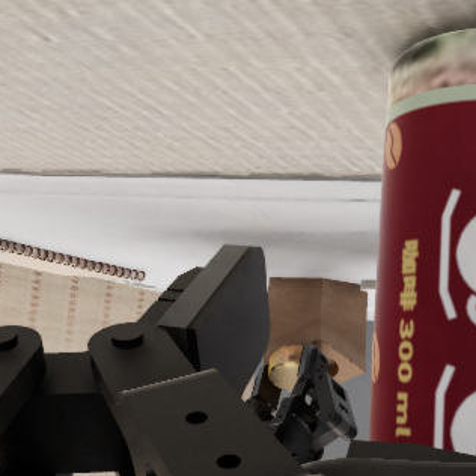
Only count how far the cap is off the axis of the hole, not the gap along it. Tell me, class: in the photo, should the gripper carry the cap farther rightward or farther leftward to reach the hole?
It should carry it farther rightward.

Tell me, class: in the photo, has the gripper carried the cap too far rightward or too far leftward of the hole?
It has carried it too far leftward.

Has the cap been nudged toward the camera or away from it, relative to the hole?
Toward it

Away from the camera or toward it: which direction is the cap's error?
Toward the camera.

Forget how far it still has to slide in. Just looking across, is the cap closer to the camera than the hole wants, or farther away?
closer
